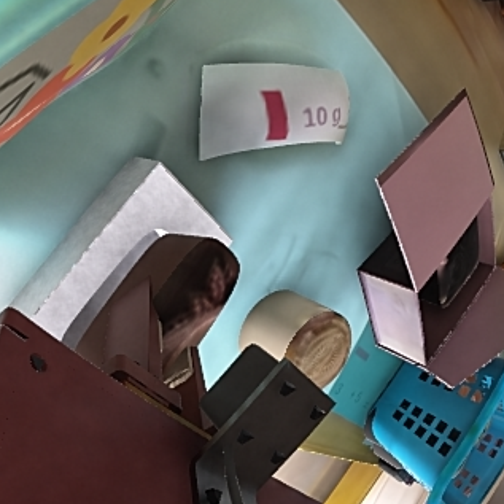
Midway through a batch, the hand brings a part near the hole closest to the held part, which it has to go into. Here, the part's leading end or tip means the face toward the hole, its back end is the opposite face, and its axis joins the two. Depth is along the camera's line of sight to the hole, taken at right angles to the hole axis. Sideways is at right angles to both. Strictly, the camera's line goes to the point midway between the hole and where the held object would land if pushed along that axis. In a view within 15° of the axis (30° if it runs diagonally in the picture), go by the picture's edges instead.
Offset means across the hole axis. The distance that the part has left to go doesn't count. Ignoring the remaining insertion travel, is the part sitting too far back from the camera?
No.

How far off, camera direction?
2 mm too close to the camera.

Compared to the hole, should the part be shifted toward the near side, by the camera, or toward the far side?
Toward the far side, 2 mm.

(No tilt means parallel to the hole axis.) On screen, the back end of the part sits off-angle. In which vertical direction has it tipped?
Up

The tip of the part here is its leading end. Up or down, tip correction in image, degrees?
Up 6°

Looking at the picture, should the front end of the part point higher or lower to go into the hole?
higher

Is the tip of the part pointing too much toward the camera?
No

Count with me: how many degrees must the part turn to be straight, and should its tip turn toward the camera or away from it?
8 degrees, toward the camera.
